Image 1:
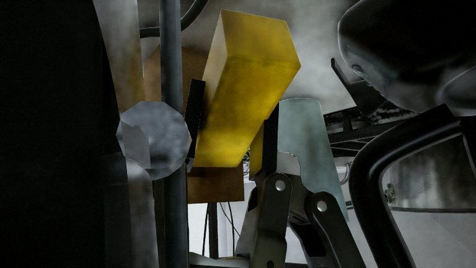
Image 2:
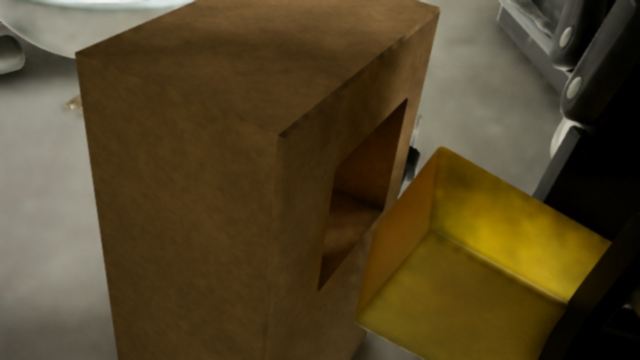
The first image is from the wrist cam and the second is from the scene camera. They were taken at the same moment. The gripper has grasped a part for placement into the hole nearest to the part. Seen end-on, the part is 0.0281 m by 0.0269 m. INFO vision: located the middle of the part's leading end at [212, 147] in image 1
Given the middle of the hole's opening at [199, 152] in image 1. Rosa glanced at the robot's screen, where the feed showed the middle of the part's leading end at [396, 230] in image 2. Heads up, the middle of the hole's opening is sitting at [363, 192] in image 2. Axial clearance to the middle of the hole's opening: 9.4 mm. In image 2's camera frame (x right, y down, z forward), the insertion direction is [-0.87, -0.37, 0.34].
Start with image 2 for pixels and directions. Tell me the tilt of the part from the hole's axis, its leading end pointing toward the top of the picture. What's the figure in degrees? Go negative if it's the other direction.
6
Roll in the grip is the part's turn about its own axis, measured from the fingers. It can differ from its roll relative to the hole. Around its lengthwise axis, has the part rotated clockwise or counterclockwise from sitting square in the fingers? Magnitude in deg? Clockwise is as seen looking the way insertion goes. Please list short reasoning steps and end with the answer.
Across its leading end, its midline runs from [362, 272] to [436, 182]
Square in the fingers, that would run from [361, 280] to [436, 175]
So it's rolled about 10° counterclockwise
Final answer: 10 deg counterclockwise
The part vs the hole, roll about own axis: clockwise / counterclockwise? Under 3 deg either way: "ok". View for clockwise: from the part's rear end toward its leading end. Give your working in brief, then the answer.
Across its leading end, its midline runs from [362, 272] to [436, 182]
Matched to the hole, that would run from [363, 269] to [435, 185]
So it's rolled about 4° clockwise
Final answer: Clockwise
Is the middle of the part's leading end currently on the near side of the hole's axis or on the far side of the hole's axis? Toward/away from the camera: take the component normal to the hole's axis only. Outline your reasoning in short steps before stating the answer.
Image 2: leading end at [396, 230], hole at [363, 192]
Image 1: leading end at [212, 147], hole at [199, 152]
Let g be the gap along the axis, d the offset away from image 2's camera, and s the offset downward in image 2
s ≈ 4.1 mm
In image 2 it looks 8.5 mm out along the axis: 0.96 g + 0.27 d = 8.5
In image 1 it looks -0.6 mm across the axis (down is positive): -0.84 d - 0.54 s = -0.6
Solving: g = 9.4 mm, d = -1.9 mm
Final answer: Near side
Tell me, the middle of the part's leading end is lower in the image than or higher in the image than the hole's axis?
Lower
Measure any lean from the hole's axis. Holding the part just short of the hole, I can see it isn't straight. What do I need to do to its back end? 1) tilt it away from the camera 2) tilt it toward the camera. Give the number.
2
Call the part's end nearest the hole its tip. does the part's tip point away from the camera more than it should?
no
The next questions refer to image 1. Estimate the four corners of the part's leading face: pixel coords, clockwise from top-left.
[188, 127], [232, 130], [237, 168], [190, 167]
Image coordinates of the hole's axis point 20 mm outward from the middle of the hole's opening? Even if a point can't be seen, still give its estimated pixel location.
[216, 147]
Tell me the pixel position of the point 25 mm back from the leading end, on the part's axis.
[222, 123]
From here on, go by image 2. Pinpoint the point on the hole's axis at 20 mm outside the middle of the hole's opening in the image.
[459, 233]
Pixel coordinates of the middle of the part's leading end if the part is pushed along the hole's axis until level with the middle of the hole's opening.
[352, 211]
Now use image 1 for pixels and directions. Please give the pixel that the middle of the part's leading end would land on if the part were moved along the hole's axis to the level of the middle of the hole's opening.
[205, 149]
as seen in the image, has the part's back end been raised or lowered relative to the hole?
it's been raised.
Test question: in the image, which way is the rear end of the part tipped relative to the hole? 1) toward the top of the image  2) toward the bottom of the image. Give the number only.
1
